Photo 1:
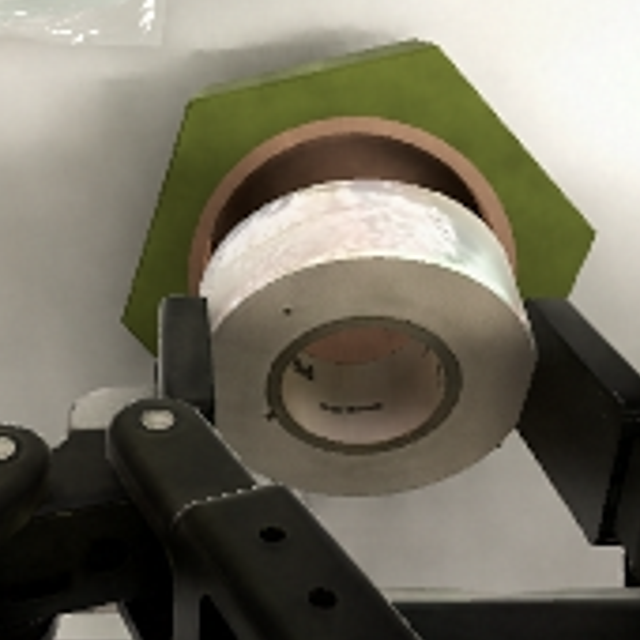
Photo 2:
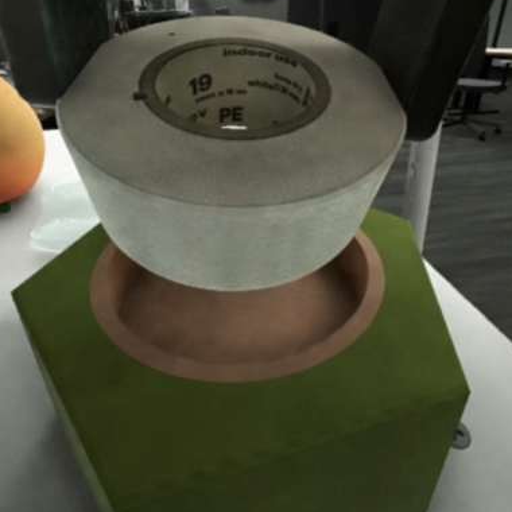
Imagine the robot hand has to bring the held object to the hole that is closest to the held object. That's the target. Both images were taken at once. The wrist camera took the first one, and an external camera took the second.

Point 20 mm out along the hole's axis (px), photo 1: (354, 309)
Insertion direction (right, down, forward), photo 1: [0.12, -0.28, 0.95]
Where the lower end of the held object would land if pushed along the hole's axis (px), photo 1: (347, 278)
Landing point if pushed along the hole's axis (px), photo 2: (236, 248)
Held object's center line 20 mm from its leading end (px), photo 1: (362, 389)
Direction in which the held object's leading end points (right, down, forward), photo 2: [-0.05, 0.70, 0.72]
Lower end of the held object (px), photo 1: (352, 309)
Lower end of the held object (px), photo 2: (233, 165)
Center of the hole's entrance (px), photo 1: (349, 280)

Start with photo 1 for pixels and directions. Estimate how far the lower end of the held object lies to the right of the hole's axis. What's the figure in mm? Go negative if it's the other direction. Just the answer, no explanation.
0
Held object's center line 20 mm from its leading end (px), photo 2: (236, 78)
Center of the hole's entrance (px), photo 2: (238, 249)
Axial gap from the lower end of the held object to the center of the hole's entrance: 21 mm

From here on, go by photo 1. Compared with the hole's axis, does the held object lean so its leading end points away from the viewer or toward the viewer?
Toward
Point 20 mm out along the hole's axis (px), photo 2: (235, 169)

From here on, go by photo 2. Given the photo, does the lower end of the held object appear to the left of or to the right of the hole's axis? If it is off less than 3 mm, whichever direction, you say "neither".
neither

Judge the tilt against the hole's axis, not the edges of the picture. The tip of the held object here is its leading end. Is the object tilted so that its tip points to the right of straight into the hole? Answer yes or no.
no
